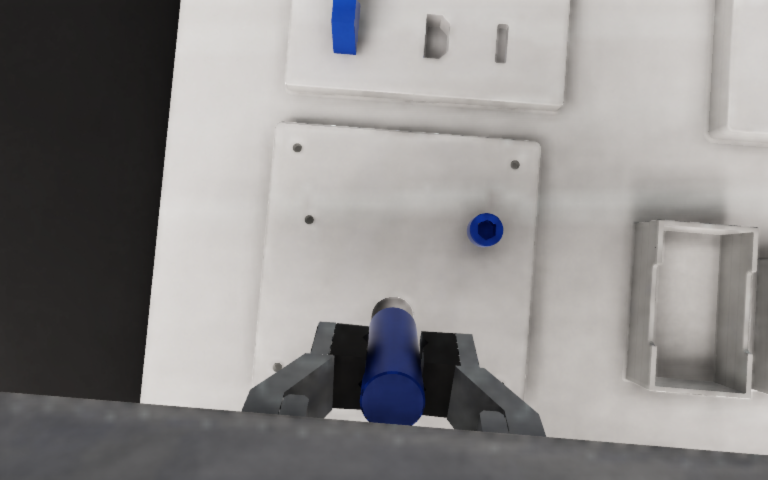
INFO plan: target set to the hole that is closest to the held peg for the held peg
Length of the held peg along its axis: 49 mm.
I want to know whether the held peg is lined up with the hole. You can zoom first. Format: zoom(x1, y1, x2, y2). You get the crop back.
zoom(300, 240, 490, 430)
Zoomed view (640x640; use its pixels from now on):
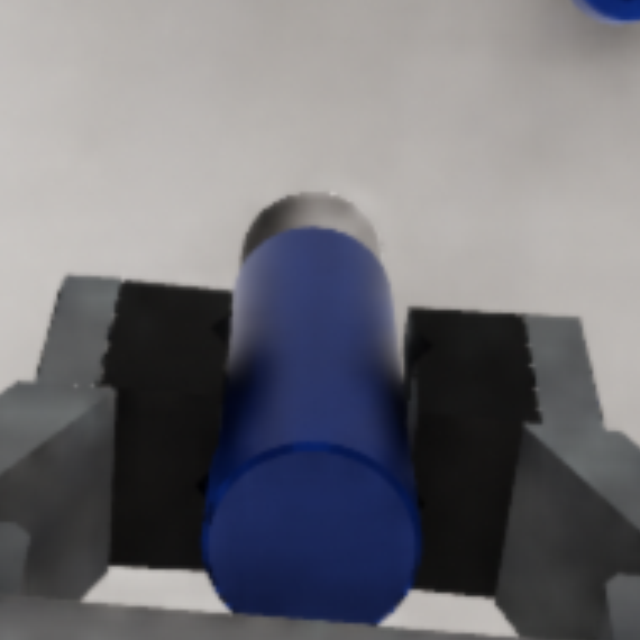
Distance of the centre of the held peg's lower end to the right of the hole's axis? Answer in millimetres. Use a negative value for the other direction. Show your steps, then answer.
Leading end at (312, 301), hole at (312, 263)
Gap along the axis ≈ 35.8 mm
Pushed straight in, it lands at (309, 264)
Its miss has a component of 2.6 px left
Scale that way ≈ 8.27 px/mm
Offset = 2.6 / 8.27 = 0.3 mm
So: -0.3
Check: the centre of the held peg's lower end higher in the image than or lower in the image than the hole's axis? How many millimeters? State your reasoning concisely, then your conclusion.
Leading end at (312, 301), hole at (312, 263)
Gap along the axis ≈ 35.8 mm
Pushed straight in, it lands at (309, 264)
Its miss has a component of 1.2 px toward the bottom of the picture
Scale that way ≈ 8.32 px/mm
Offset = 1.2 / 8.32 = 0.1 mm
So: 0.1 mm lower
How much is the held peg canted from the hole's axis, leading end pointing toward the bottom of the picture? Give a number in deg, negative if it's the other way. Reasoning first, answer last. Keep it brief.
Leading end at (312, 301)
30 mm back along its center line: (312, 432)
If it were straight, that would be at (315, 347)
The difference has a component of 86.9 px toward the bottom of the picture
At about 12.13 px/mm, that's 86.9 / 12.13 = 7.2 mm
Its back end leans asin(7.2 / 30) = 14° that way, so its leading end points toward the top of the picture
So: -14
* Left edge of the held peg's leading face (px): (232, 301)
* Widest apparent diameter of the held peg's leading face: 161 px
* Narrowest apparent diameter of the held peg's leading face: 151 px
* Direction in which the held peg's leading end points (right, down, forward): [0.02, -0.19, 0.98]
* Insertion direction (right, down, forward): [0.01, 0.05, 1.00]
